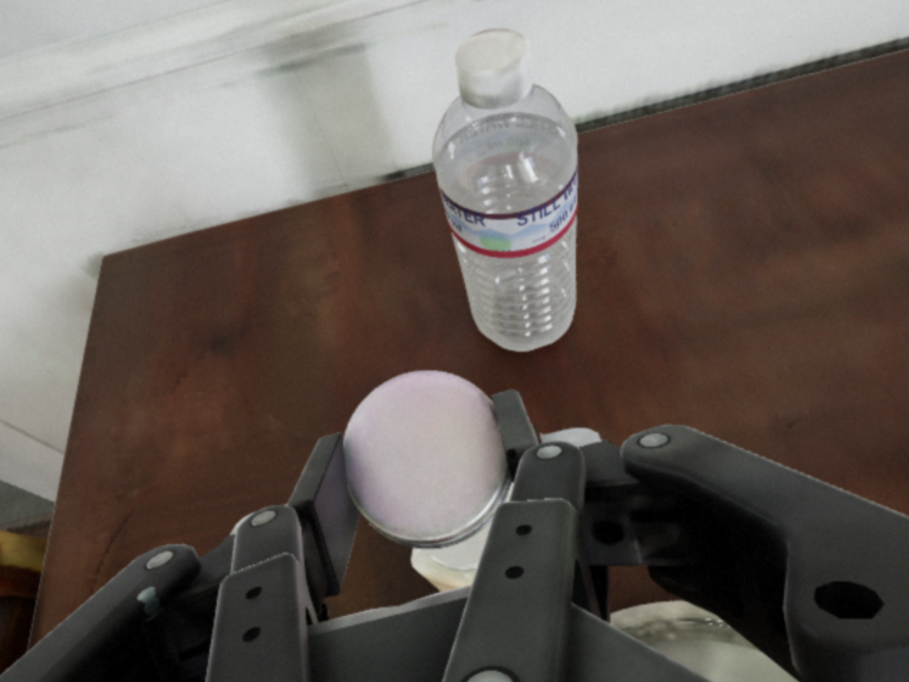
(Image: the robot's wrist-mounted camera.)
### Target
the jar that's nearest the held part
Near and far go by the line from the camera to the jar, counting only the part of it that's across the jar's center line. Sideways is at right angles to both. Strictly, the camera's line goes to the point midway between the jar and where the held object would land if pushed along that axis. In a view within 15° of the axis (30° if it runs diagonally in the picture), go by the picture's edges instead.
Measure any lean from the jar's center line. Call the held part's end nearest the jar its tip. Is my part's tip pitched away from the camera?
Yes.
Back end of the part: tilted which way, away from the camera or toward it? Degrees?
Toward the camera, 7°
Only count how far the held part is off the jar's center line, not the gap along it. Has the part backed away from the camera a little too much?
No
